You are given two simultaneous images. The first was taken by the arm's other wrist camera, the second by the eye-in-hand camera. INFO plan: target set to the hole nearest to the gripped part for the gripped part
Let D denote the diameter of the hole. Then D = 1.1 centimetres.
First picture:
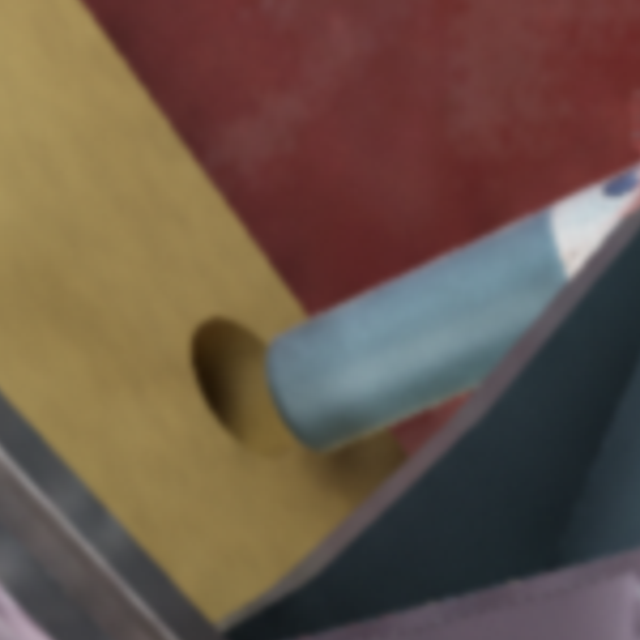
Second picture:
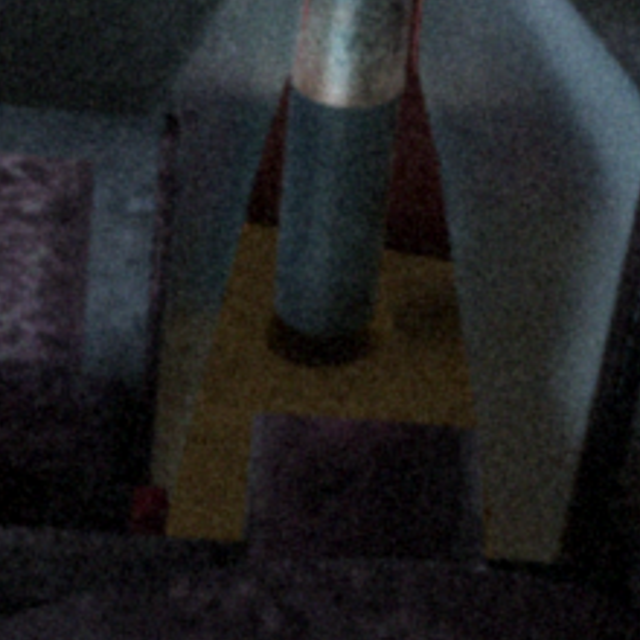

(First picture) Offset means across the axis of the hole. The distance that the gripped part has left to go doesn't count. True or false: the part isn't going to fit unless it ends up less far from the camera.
False
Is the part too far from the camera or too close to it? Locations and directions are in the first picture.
Too close to the camera, by 3.3 mm.
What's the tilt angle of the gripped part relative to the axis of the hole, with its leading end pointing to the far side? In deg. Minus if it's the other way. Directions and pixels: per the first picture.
-7
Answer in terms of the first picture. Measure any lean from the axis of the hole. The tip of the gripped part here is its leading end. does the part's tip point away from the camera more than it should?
no
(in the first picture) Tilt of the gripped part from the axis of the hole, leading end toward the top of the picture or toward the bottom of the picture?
Up
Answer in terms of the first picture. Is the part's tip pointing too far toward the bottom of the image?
No
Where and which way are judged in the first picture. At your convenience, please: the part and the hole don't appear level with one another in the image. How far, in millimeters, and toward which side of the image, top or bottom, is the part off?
Toward the bottom, 2.3 mm
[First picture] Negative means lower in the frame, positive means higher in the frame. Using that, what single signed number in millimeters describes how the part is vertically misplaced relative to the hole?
-2.3 mm
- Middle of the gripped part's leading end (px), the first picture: (293, 396)
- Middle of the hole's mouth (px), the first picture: (247, 387)
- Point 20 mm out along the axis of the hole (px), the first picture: (469, 243)
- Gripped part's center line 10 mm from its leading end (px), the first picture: (422, 338)
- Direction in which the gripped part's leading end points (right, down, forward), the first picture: [-0.89, 0.42, 0.17]
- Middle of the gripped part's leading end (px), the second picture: (324, 312)
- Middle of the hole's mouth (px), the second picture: (328, 328)
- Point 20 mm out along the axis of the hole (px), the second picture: (304, 130)
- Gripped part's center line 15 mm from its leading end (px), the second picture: (339, 158)
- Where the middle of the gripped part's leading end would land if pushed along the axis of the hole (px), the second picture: (329, 356)
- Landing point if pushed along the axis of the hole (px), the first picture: (244, 429)
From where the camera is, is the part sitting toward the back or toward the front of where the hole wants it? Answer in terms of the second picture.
front
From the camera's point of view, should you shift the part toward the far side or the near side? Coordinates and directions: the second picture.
The far side
